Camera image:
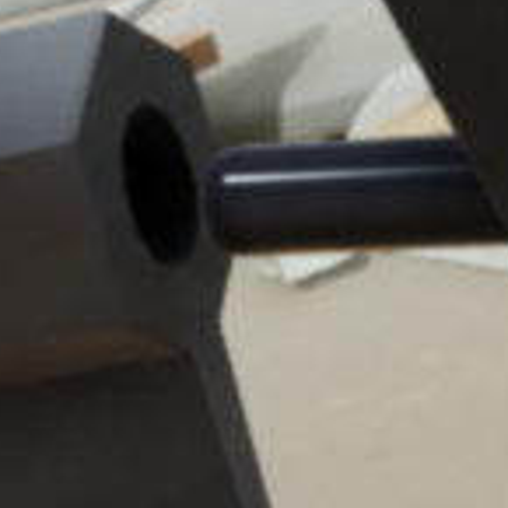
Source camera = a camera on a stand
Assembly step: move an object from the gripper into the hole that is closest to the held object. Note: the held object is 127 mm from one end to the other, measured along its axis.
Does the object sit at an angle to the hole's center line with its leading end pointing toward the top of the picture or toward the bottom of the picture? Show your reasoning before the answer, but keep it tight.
Leading end at [215, 203]
10 mm back along its center line: [355, 196]
If it were straight, that would be at [351, 175]
The difference has a component of 21.0 px toward the bottom of the picture
At about 15.2 px/mm, that's 21.0 / 15.2 = 1.4 mm
Its rear end leans asin(1.4 / 10) = 8° that way, so its leading end points toward the top of the picture
Answer: up

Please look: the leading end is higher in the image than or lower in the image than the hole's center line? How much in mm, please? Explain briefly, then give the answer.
Leading end at [215, 203], hole at [160, 186]
Gap along the axis ≈ 3.7 mm
Pushed straight in, it lands at [166, 213]
Its miss has a component of 27.6 px toward the bottom of the picture
Scale that way ≈ 14.84 px/mm
Offset = 27.6 / 14.84 = 1.9 mm
Answer: 1.9 mm lower

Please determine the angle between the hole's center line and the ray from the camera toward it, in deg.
66

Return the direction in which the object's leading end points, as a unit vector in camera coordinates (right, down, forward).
[-0.91, 0.03, 0.41]

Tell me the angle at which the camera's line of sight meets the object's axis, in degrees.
67

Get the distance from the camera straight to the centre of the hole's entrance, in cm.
24.3 cm

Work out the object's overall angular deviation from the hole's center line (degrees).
8
